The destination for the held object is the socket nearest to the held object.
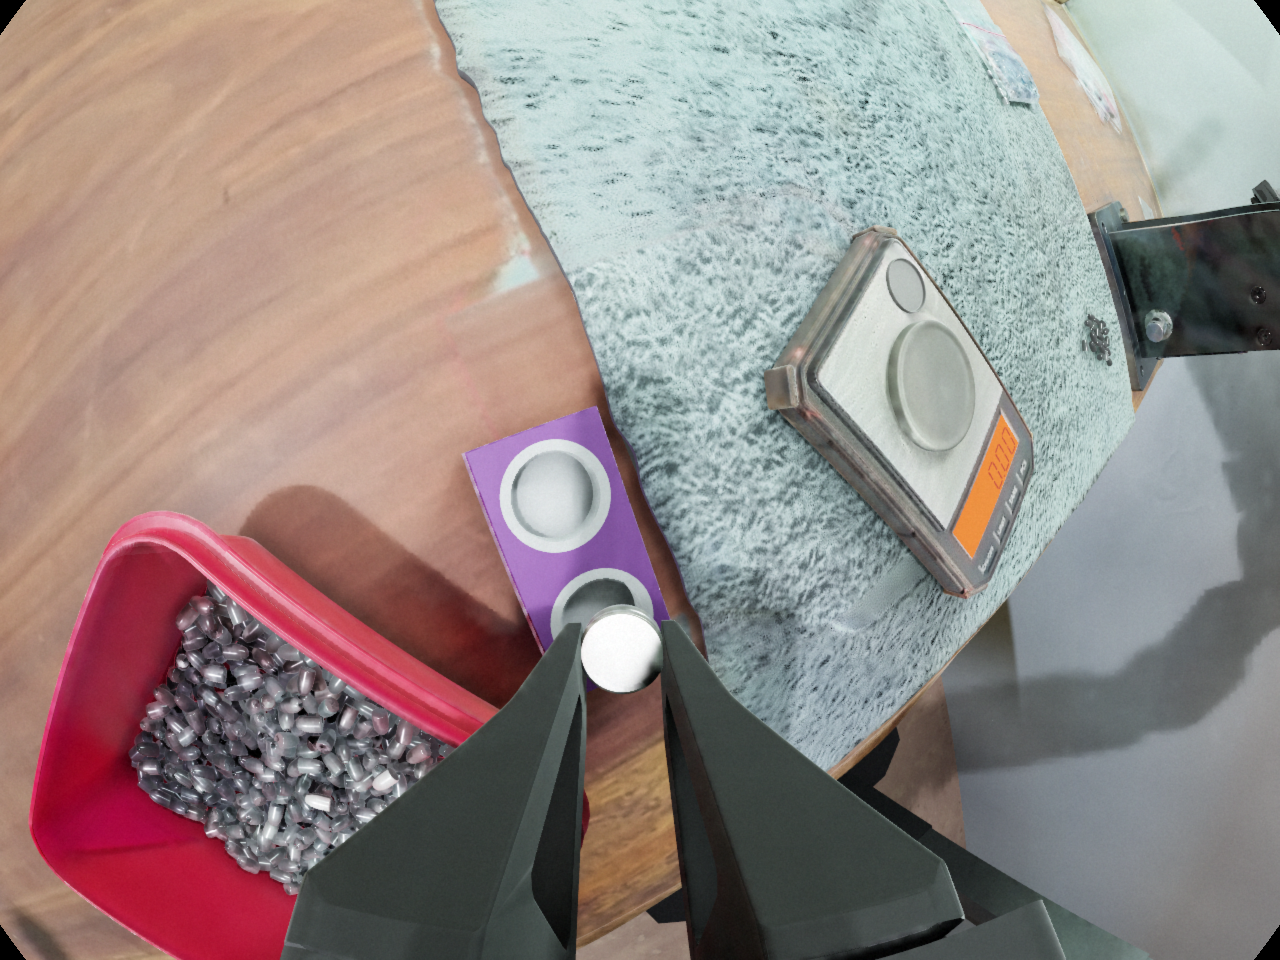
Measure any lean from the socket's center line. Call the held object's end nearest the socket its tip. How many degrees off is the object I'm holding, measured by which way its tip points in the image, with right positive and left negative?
19.0°
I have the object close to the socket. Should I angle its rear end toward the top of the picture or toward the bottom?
Bottom
